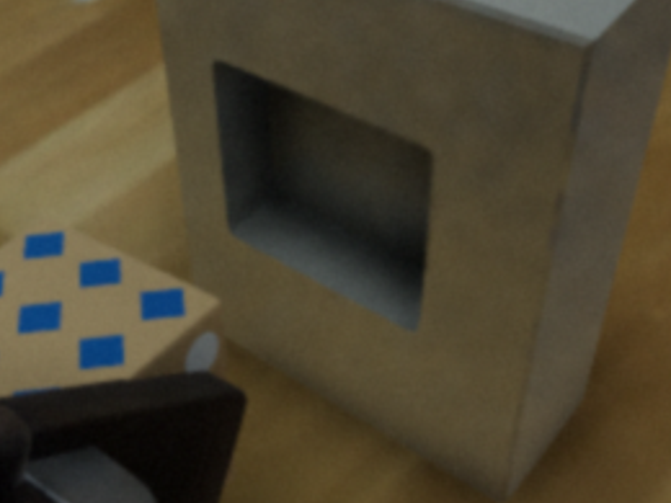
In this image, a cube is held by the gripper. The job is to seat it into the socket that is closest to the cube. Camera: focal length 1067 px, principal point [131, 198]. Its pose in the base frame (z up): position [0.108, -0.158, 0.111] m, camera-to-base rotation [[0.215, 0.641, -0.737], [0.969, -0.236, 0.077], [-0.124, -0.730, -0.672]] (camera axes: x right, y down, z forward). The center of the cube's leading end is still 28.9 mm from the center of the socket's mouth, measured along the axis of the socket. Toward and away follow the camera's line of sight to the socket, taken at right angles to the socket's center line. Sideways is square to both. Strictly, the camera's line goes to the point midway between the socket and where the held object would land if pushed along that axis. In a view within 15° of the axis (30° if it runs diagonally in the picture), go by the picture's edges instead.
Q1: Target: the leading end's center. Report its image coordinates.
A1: [146, 342]

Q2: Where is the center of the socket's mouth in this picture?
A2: [316, 197]

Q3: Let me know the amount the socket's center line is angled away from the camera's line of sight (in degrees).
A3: 54

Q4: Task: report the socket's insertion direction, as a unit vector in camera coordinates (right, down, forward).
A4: [0.68, -0.56, 0.48]

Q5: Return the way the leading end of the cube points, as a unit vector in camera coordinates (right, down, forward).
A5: [0.70, -0.47, 0.54]

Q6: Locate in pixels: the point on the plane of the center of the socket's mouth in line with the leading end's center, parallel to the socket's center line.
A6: [282, 217]

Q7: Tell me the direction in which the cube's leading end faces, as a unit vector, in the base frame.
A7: [-0.55, 0.83, -0.11]

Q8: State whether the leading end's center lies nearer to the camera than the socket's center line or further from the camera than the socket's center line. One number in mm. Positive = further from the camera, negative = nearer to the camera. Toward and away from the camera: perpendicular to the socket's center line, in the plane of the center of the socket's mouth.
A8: 9

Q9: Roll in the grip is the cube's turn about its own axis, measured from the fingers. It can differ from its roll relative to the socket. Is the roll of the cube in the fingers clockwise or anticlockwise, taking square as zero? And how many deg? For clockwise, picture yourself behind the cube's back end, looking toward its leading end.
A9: 1 degree clockwise

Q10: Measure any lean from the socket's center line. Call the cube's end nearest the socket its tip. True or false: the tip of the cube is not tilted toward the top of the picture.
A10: True

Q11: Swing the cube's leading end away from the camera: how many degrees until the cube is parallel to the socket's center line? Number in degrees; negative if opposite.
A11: -5

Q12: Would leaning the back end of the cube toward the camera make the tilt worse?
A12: Yes

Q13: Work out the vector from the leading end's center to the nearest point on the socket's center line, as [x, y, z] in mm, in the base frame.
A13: [4.9, 3.3, 6.9]
